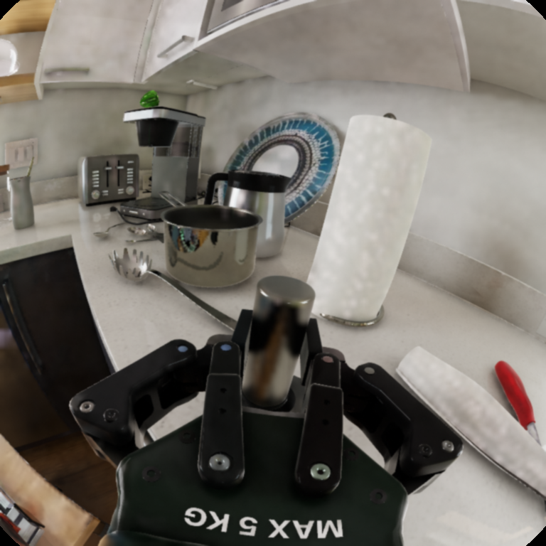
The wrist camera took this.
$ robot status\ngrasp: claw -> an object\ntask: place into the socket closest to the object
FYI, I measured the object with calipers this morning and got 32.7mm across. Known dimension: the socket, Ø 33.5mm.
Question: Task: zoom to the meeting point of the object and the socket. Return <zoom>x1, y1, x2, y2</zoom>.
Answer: <zoom>160, 240, 400, 480</zoom>
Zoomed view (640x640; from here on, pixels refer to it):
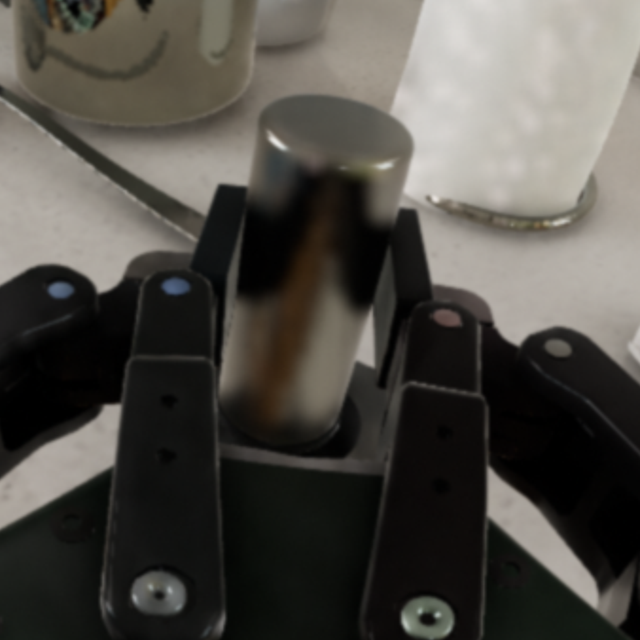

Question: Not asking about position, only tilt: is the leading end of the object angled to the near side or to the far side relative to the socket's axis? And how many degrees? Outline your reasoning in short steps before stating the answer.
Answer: Leading end at [277, 406]
50 mm back along its center line: [310, 254]
If it were straight, that would be at [305, 262]
The difference has a component of 9.6 px to the far side
At about 2.92 px/mm, that's 9.6 / 2.92 = 3.3 mm
Its top leans asin(3.3 / 50) = 4° that way, so its leading end points to the near side
So: near side, 4°

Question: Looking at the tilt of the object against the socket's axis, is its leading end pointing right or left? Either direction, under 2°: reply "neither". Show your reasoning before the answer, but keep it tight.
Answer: Leading end at [277, 406]
50 mm back along its center line: [310, 254]
If it were straight, that would be at [305, 262]
The difference has a component of 3.4 px right
At about 4.67 px/mm, that's 3.4 / 4.67 = 0.7 mm
Its top leans asin(0.7 / 50) = 1° that way, so its leading end points left
So: neither
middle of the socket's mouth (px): [298, 418]
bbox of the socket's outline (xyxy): [233, 371, 360, 471]
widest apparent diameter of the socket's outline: 128 px
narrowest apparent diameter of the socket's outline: 98 px
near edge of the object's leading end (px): [266, 454]
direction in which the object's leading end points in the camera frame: [-0.16, 0.92, 0.36]
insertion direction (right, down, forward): [-0.14, 0.90, 0.42]
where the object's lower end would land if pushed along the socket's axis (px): [276, 414]
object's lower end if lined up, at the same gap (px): [299, 410]
